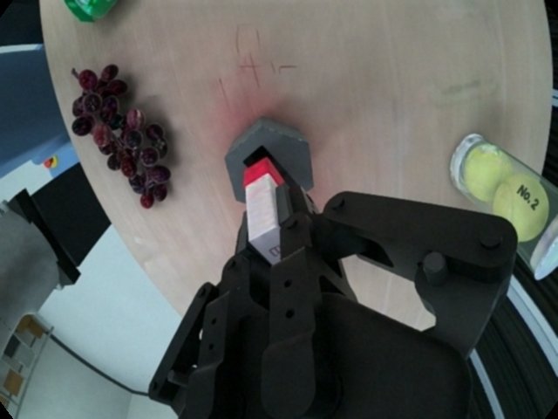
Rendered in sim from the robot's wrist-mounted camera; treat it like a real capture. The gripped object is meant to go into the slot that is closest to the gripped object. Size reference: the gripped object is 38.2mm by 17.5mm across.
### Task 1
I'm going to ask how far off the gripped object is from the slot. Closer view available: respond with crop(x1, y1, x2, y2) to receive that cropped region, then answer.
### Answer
crop(200, 110, 330, 240)
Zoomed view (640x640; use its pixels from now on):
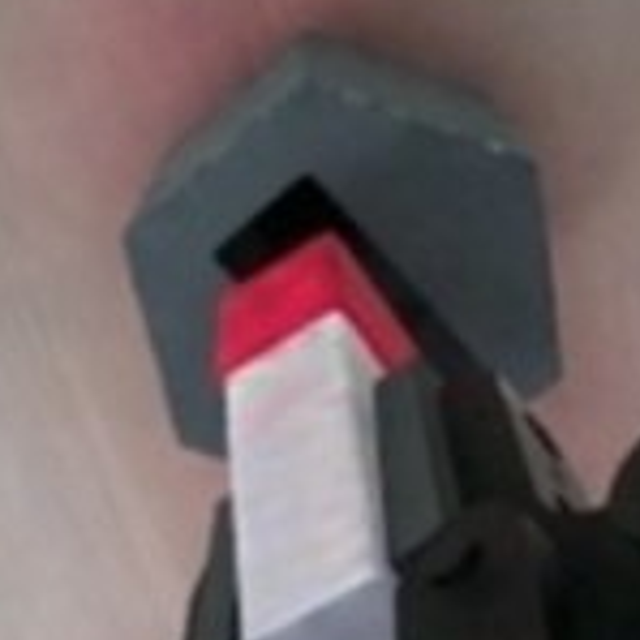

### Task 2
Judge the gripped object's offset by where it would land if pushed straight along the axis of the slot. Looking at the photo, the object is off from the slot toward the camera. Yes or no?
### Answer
No

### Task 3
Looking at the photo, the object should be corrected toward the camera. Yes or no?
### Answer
Yes

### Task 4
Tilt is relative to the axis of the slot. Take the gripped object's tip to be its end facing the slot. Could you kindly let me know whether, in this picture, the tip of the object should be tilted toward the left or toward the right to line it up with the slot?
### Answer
The tip should be tilted toward the right.

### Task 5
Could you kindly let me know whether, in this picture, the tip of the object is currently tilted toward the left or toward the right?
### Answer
The tip is tilted toward the left.

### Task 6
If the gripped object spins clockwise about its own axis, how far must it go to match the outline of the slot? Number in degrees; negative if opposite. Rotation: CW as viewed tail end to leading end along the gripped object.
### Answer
-8.1

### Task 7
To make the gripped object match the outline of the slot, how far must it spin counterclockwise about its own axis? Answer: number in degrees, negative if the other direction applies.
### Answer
8.1

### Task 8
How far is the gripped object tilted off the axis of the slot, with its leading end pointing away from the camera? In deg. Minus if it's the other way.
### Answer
-3.5

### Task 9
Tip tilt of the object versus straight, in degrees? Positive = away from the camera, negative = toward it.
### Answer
-3.5°
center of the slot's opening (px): (349, 309)
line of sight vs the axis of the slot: 21.9°
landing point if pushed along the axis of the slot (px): (351, 328)
